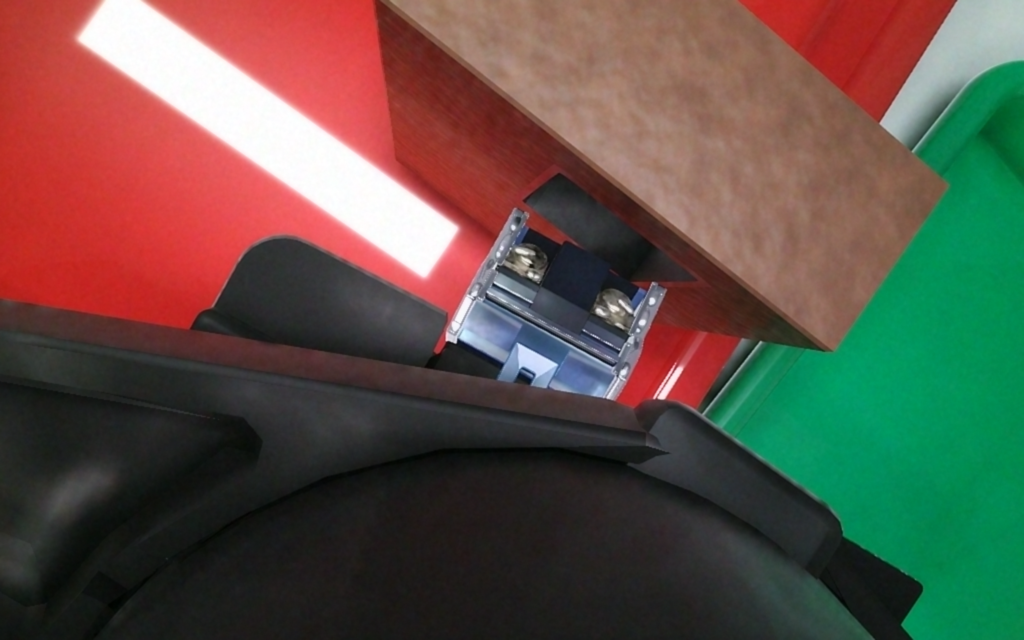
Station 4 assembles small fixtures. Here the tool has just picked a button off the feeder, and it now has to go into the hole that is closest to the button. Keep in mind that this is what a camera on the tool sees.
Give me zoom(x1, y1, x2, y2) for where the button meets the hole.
zoom(420, 110, 830, 520)
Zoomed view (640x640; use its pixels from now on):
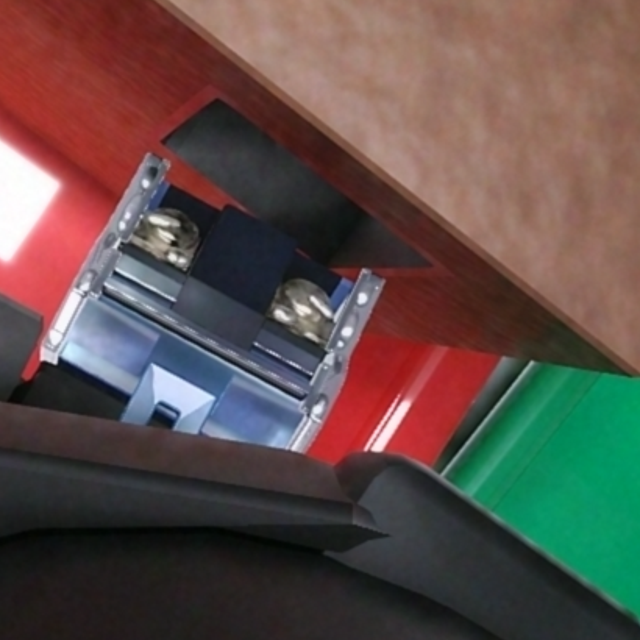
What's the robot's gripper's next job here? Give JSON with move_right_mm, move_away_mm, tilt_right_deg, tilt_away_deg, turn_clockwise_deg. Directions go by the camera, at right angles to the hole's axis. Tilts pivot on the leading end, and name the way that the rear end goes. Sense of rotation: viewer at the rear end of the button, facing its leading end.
{"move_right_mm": 0.1, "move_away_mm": 4.1, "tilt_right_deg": -8, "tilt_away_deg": 9, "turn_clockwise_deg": 9}
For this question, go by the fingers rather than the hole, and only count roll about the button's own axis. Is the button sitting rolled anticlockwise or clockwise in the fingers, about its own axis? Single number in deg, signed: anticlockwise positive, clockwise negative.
+6
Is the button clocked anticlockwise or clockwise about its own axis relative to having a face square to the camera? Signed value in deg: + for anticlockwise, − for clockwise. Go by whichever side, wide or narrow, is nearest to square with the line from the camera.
-3
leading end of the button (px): (240, 248)
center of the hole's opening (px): (279, 196)
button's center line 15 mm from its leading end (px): (182, 359)
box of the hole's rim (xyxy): [157, 95, 438, 268]
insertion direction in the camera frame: [0.58, -0.81, 0.04]
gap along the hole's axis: 8.6 mm
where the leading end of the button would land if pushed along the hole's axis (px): (283, 189)
